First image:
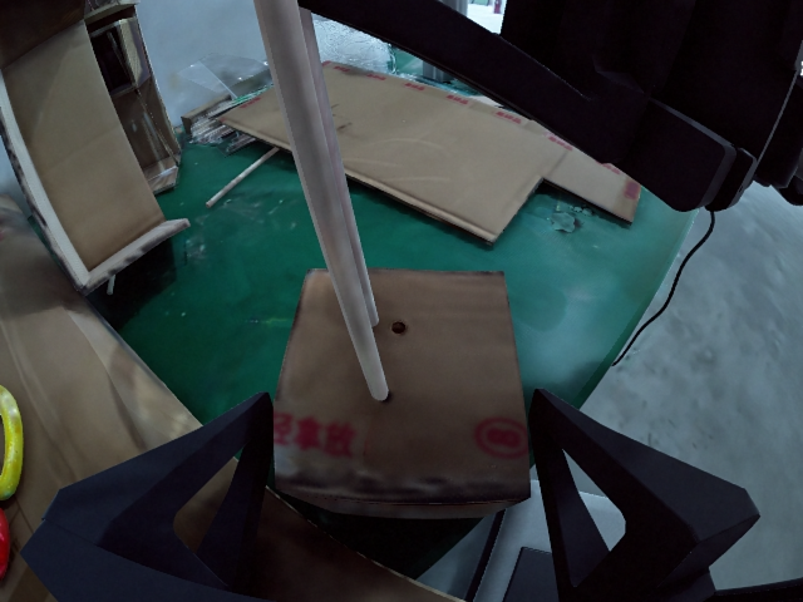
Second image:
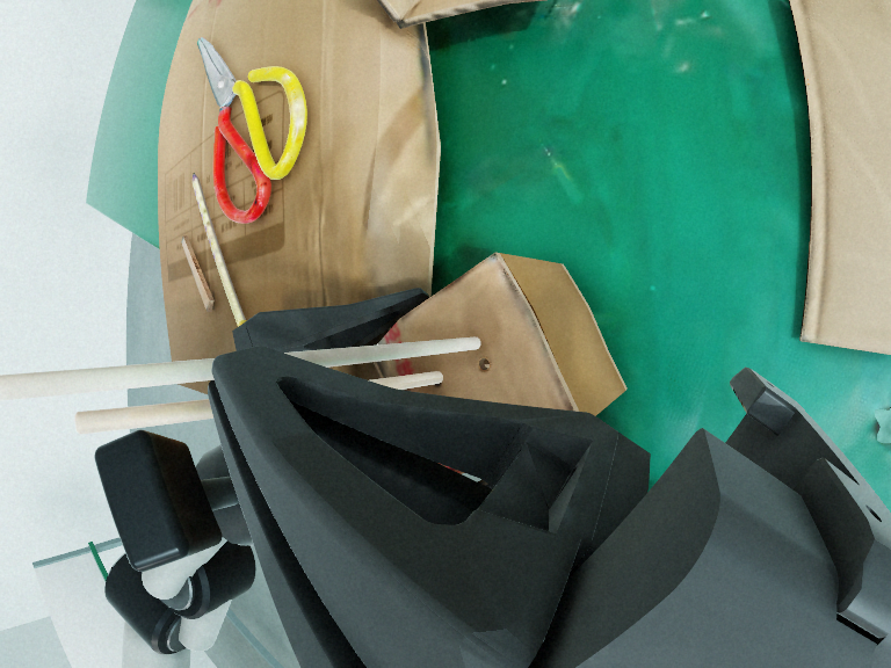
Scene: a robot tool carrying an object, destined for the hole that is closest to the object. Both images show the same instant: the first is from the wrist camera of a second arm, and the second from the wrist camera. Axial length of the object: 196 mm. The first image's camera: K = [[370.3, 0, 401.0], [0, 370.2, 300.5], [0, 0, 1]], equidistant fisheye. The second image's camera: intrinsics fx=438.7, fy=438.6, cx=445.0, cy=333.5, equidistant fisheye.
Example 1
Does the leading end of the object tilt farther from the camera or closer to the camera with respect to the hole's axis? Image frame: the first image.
farther
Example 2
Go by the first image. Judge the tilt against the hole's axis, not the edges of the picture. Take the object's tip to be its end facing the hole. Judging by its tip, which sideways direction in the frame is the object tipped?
Right
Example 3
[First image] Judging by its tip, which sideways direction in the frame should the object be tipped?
Left
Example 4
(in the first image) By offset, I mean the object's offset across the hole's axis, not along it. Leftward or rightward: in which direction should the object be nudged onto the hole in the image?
Rightward
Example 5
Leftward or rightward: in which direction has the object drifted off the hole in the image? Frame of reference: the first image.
Leftward
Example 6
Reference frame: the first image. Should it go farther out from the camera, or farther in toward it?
Farther in toward the camera, 2.5 mm.
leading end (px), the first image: (371, 322)
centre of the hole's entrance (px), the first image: (398, 327)
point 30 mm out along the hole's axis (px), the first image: (395, 257)
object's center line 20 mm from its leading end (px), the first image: (360, 280)
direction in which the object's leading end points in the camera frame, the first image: [0.08, 0.60, 0.79]
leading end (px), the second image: (476, 343)
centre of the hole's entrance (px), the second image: (484, 364)
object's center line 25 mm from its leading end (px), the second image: (435, 347)
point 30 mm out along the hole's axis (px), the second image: (439, 377)
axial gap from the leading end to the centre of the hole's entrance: 0.6 mm
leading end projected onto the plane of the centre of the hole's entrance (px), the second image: (477, 342)
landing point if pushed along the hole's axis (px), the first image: (371, 323)
